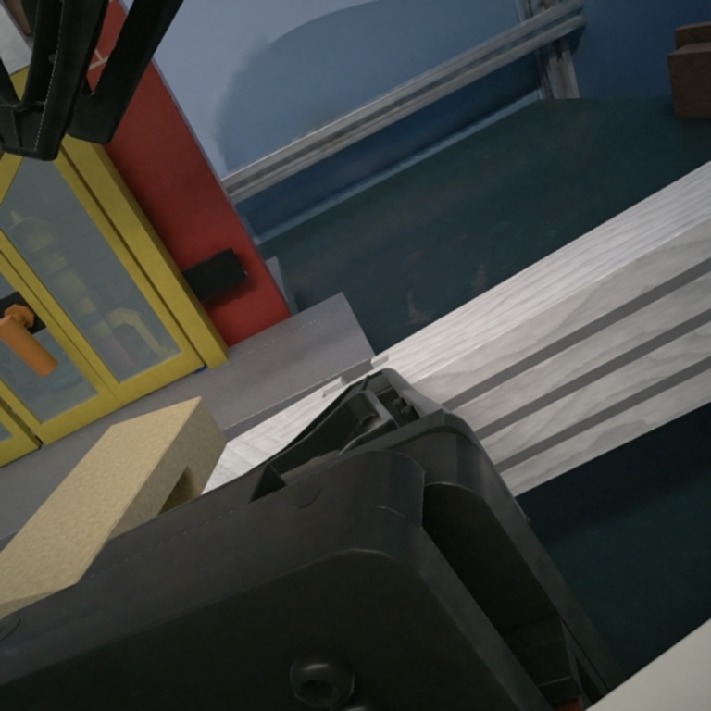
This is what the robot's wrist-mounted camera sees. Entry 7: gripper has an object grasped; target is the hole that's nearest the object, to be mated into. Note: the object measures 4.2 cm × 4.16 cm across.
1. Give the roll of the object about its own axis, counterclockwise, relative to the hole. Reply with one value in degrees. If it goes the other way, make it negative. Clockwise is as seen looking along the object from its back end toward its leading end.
-3.6
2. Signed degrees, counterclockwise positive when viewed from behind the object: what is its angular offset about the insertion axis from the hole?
-3.6
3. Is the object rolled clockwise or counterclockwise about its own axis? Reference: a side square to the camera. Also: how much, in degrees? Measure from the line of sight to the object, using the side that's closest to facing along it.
Counterclockwise, 27.2 degrees
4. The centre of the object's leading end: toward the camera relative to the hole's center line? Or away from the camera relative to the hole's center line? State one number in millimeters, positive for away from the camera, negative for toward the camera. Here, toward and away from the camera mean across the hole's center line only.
-10
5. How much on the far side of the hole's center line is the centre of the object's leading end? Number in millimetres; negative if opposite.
-10
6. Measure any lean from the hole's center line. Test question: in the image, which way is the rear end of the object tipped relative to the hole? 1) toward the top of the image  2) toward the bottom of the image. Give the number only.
1
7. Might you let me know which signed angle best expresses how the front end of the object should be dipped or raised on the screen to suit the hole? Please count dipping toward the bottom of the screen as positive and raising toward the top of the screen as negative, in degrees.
-12.3°
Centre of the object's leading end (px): (251, 529)
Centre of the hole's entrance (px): (195, 558)
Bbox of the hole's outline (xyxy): [128, 465, 245, 662]
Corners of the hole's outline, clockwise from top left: (187, 465), (245, 555), (205, 662), (128, 562)
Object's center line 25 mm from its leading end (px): (320, 492)
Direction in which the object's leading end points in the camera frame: [-0.84, 0.49, 0.23]
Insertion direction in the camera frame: [-0.91, 0.30, 0.28]
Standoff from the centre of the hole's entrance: 28 mm
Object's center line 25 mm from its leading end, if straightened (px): (326, 510)
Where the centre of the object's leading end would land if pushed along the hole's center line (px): (174, 548)
